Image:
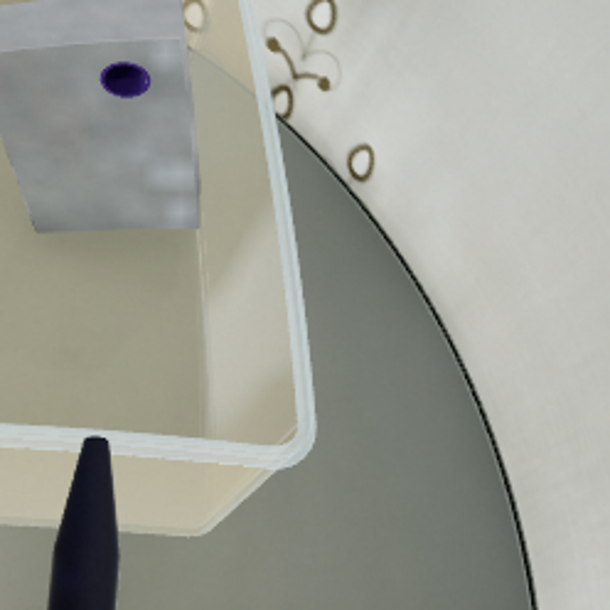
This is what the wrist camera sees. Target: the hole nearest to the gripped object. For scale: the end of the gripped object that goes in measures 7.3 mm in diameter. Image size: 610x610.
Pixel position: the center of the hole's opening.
(125, 80)

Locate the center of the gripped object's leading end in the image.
(96, 435)

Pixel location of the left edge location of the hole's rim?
(103, 78)

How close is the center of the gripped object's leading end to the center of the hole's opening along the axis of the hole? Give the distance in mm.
87.4 mm

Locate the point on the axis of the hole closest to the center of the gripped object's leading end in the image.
(96, 446)

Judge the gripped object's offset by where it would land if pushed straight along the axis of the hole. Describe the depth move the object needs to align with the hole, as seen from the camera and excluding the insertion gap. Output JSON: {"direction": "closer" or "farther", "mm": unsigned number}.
{"direction": "farther", "mm": 4.1}

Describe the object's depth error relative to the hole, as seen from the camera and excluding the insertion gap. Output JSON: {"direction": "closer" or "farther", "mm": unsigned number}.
{"direction": "closer", "mm": 4.1}
